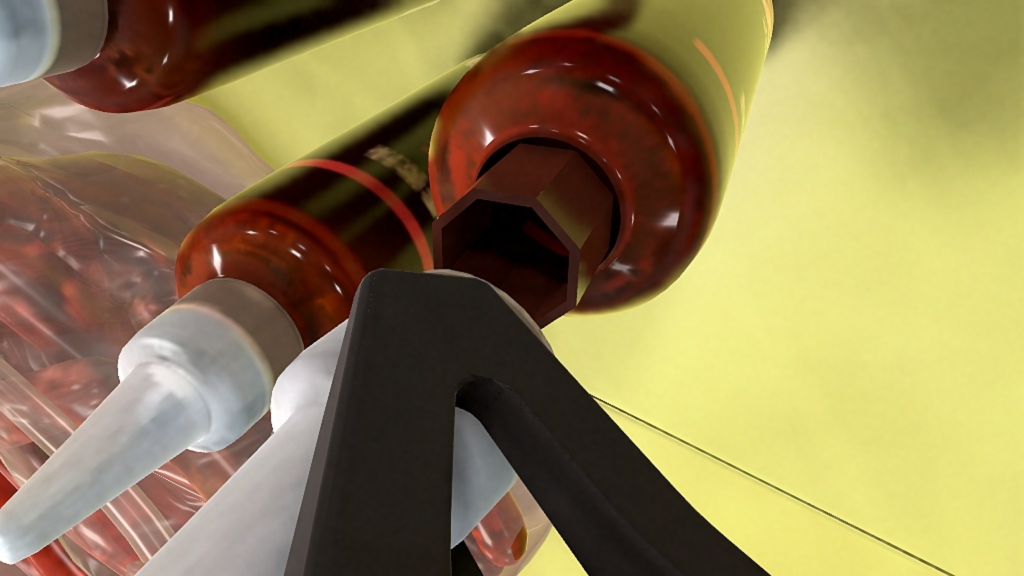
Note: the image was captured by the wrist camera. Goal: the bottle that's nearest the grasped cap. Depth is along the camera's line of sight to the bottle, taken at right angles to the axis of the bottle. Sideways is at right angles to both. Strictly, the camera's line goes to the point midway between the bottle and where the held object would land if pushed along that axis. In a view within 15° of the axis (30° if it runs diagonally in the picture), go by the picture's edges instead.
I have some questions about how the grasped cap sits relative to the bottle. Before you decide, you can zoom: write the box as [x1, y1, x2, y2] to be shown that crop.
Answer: [250, 20, 790, 560]
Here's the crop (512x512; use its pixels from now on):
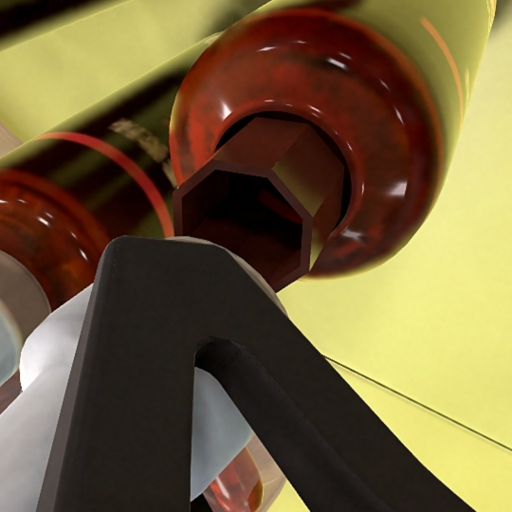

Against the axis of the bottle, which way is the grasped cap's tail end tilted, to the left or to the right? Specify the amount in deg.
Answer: Left, 10 degrees

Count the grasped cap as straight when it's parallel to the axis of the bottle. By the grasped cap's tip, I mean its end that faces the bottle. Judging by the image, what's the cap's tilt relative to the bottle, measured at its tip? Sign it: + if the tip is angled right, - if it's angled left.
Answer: 10°

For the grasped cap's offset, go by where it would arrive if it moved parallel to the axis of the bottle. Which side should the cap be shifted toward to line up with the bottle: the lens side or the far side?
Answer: the lens side
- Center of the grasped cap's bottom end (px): (207, 330)
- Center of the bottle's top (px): (240, 231)
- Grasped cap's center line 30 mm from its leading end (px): (47, 472)
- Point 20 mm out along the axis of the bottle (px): (181, 305)
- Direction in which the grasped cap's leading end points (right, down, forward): [0.51, -0.41, 0.76]
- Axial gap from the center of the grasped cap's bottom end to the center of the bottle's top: 12.9 mm
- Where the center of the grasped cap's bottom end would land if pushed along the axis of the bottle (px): (241, 281)
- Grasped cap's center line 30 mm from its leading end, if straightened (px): (92, 495)
